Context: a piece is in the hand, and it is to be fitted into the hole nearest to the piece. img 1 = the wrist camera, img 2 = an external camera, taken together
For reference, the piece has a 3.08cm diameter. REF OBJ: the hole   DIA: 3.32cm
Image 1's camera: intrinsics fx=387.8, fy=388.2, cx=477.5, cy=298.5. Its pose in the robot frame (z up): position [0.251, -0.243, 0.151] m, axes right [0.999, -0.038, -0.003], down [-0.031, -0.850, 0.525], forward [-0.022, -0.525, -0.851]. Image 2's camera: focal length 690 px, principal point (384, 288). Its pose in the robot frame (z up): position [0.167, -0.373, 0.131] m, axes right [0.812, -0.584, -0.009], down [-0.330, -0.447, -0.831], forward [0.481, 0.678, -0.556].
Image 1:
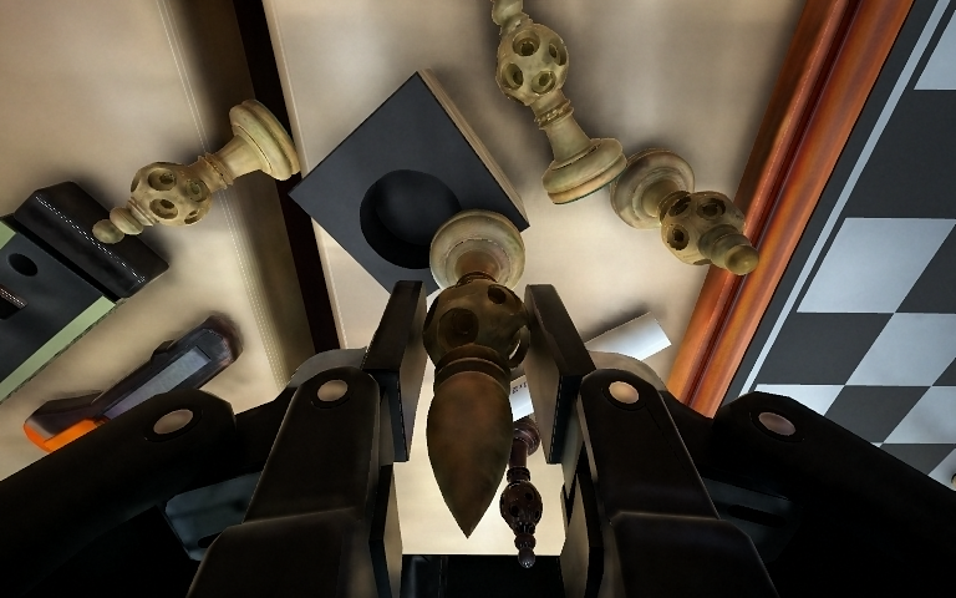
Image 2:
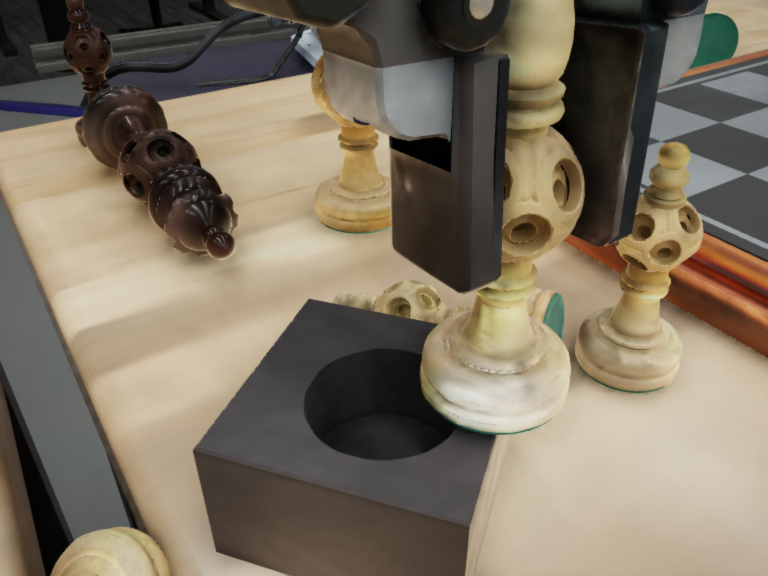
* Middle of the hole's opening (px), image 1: (412, 222)
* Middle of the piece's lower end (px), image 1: (477, 252)
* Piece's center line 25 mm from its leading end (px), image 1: (477, 290)
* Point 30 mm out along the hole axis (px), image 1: (394, 265)
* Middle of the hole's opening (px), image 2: (383, 399)
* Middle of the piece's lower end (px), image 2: (491, 383)
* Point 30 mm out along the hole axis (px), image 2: (382, 277)
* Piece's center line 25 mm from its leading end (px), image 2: (502, 284)
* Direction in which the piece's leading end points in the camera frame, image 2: [0.01, 0.83, 0.55]
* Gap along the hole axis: 1 mm
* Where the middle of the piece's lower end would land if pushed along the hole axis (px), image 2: (491, 387)
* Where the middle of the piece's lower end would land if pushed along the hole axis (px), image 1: (477, 251)

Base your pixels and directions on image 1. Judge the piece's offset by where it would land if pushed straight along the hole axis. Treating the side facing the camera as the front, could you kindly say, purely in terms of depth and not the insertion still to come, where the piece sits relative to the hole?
Behind it

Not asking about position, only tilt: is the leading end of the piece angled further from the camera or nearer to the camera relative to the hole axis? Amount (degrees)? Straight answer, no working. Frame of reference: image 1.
0 degrees

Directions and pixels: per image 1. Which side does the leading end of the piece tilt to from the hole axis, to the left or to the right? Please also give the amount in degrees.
0 degrees

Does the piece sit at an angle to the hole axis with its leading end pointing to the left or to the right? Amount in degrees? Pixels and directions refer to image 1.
0 degrees
